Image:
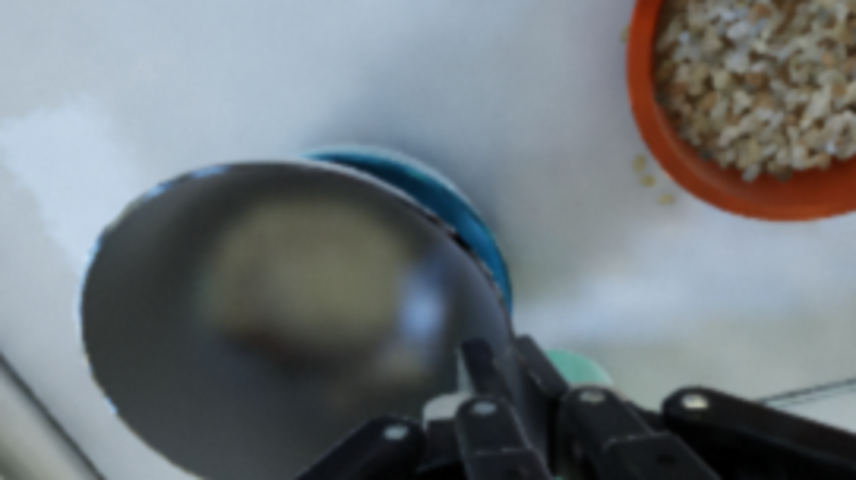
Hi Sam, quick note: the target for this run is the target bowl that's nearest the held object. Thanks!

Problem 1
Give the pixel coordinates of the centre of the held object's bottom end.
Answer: (319, 283)

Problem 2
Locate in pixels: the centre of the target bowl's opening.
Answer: (354, 307)

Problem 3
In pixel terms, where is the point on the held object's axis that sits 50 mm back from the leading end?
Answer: (294, 371)

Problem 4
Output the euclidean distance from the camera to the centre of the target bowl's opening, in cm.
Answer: 22.7 cm

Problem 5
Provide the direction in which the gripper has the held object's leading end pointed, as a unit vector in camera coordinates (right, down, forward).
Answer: [0.02, -0.55, 0.83]

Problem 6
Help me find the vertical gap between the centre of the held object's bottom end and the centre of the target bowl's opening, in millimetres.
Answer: 4 mm

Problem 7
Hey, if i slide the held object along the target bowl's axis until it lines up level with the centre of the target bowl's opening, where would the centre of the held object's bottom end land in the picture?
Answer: (321, 277)

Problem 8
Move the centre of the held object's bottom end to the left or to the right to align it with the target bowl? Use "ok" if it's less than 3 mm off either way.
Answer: Right

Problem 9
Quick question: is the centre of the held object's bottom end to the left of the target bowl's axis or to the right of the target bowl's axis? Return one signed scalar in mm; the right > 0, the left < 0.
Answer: -14

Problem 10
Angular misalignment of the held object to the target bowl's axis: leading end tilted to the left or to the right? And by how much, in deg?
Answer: Left, 2 degrees

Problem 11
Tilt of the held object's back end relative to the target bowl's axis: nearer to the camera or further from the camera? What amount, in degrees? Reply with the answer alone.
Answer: 0 degrees

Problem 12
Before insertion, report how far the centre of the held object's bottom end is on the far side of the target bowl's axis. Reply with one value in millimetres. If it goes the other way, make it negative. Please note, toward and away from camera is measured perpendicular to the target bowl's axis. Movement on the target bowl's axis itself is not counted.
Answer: -8

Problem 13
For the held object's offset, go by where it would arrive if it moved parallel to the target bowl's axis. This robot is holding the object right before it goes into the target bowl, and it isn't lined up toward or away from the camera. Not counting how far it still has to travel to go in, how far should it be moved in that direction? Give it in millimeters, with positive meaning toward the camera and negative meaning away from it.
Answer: -8 mm
